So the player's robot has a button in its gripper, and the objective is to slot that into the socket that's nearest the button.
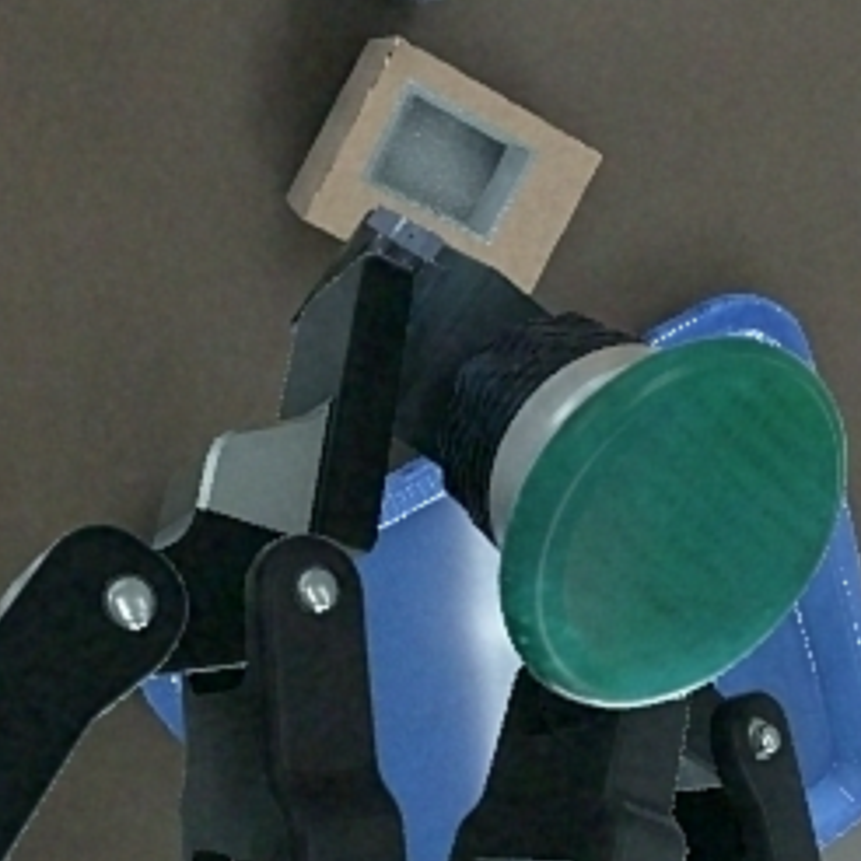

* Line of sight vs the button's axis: 25.4 deg
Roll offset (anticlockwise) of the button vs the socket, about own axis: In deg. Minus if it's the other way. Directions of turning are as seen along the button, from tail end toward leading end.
-11.4
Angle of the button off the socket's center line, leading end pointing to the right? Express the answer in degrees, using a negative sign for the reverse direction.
-5.1
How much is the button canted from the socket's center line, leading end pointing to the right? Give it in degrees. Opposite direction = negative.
-5.1
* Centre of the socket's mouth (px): (449, 164)
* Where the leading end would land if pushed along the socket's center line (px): (314, 218)
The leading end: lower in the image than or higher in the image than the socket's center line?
Lower
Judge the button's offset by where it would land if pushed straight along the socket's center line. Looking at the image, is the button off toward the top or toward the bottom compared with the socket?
It's off toward the bottom of the image.
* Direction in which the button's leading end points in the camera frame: [-0.43, -0.25, 0.87]
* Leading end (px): (409, 323)
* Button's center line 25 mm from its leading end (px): (469, 372)
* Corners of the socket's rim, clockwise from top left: (413, 86), (531, 152), (485, 238), (365, 177)
